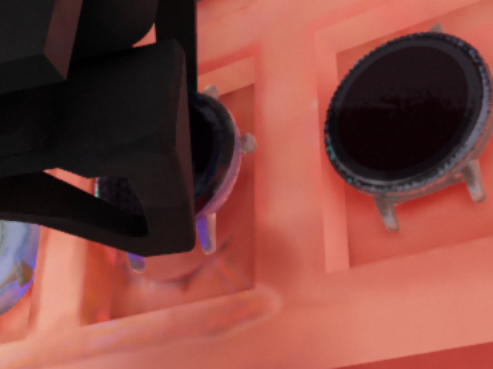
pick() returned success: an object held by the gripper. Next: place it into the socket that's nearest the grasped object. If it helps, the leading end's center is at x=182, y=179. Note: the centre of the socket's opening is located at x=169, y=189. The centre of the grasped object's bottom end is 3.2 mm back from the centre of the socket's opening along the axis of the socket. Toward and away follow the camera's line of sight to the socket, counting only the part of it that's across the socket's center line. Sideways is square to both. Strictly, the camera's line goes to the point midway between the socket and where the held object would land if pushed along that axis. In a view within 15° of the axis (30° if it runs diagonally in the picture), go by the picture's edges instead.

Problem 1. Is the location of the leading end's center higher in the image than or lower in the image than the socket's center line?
Higher
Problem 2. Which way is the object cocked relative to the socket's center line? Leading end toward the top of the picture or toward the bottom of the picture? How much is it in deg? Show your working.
Leading end at x=182, y=179
10 mm back along its center line: x=160, y=161
If it were straight, that would be at x=158, y=164
The difference has a component of 3.6 px toward the top of the picture
At about 3.94 px/mm, that's 3.6 / 3.94 = 0.9 mm
Its rear end leans asin(0.9 / 10) = 5° that way, so its leading end points toward the bottom of the picture
Final answer: 5° down
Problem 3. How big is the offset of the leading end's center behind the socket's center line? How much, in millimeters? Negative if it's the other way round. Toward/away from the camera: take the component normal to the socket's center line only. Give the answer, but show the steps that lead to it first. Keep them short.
Leading end at x=182, y=179, socket at x=169, y=189
Gap along the axis ≈ 3.2 mm
Pushed straight in, it lands at x=189, y=184
Its miss has a component of 14.6 px toward the viewer
Scale that way ≈ 2.59 px/mm
Offset = 14.6 / 2.59 = 5.6 mm
Final answer: -5.6
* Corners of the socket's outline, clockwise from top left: x=102, y=112, x=256, y=52, x=256, y=289, x=79, y=330
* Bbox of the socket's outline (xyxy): [79, 52, 256, 330]
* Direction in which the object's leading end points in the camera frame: [0.52, 0.50, 0.69]
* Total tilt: 5°
